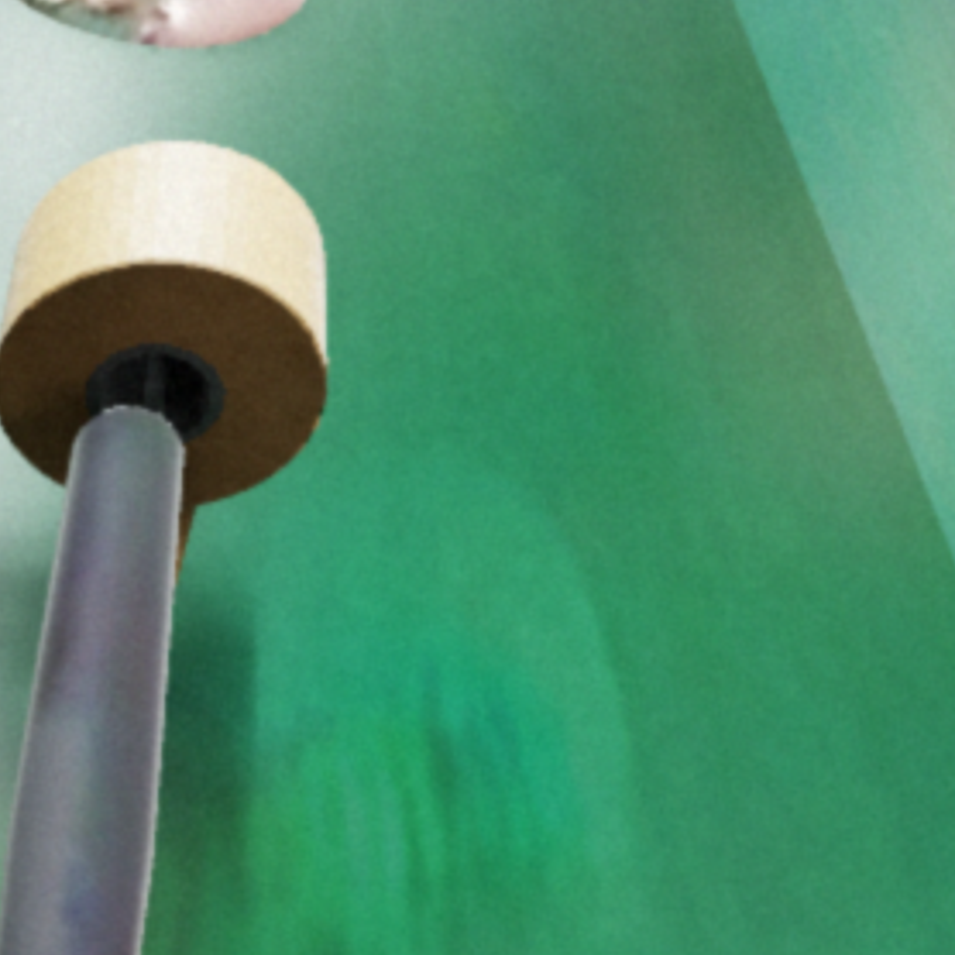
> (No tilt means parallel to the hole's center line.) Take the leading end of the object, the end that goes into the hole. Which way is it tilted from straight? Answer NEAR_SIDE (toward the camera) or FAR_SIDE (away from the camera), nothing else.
FAR_SIDE

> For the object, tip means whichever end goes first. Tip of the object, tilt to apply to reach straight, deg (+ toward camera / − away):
7°

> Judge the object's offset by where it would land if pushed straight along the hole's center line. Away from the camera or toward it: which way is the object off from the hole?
away

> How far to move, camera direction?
3.3 mm toward the camera.

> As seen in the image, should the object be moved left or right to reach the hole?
Right
